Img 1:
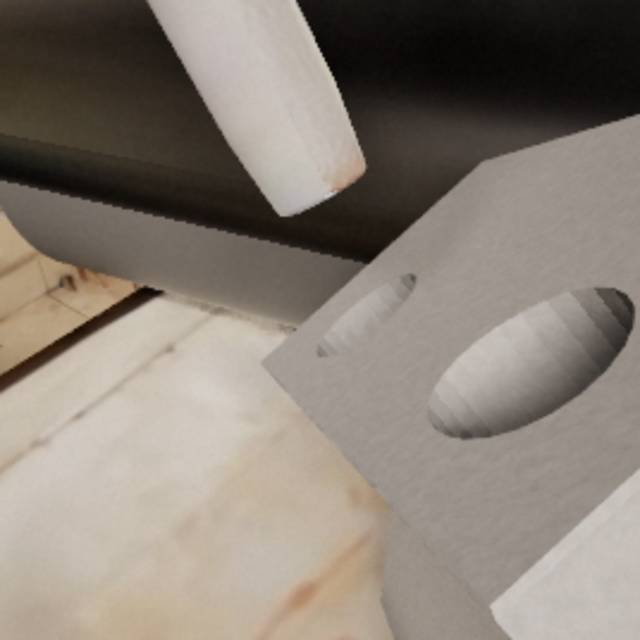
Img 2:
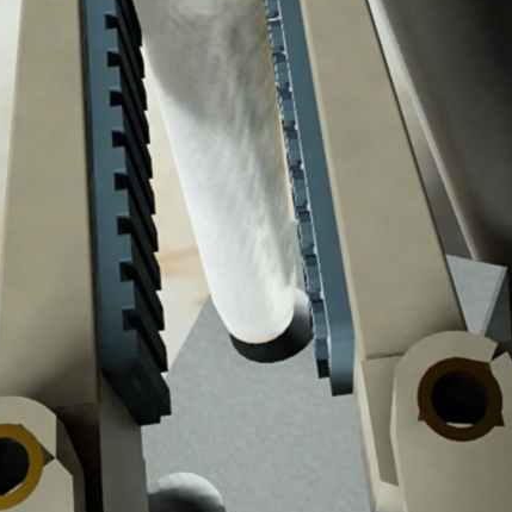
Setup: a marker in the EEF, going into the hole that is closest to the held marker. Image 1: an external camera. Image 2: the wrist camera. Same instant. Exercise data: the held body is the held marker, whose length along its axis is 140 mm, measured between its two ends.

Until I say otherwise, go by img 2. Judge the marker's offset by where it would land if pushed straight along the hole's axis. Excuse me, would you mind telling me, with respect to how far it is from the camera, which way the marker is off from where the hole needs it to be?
Too near the camera
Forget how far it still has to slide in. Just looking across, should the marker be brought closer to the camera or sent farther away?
farther away
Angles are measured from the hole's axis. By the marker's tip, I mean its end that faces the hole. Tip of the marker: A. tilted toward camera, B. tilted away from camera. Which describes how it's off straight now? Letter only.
B
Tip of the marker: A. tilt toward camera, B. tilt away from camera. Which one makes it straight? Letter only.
A
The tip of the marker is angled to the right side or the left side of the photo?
It is angled to the left side.
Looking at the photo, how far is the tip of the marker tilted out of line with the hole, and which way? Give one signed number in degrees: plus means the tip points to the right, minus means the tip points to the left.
-4°
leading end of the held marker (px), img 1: x=323, y=197
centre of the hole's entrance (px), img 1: x=363, y=317
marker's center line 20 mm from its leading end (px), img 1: x=243, y=50
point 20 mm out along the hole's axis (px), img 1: x=273, y=211
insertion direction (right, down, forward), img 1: [0.66, 0.73, 0.19]
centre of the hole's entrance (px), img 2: x=272, y=322
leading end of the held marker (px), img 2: x=257, y=311
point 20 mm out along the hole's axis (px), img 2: x=250, y=261
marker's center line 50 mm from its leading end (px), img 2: x=227, y=155
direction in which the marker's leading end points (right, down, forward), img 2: [0.07, 0.57, 0.82]
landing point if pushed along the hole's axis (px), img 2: x=276, y=363
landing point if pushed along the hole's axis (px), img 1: x=408, y=299
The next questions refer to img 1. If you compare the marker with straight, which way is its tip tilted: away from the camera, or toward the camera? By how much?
Away from the camera, 4 degrees
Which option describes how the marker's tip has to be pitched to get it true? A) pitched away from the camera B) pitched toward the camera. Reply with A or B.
B
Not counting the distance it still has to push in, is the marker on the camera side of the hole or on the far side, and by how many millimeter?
On the camera side, 7.4 mm.
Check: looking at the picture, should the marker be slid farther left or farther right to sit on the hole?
Farther left
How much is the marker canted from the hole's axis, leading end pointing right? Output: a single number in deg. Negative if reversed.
-11
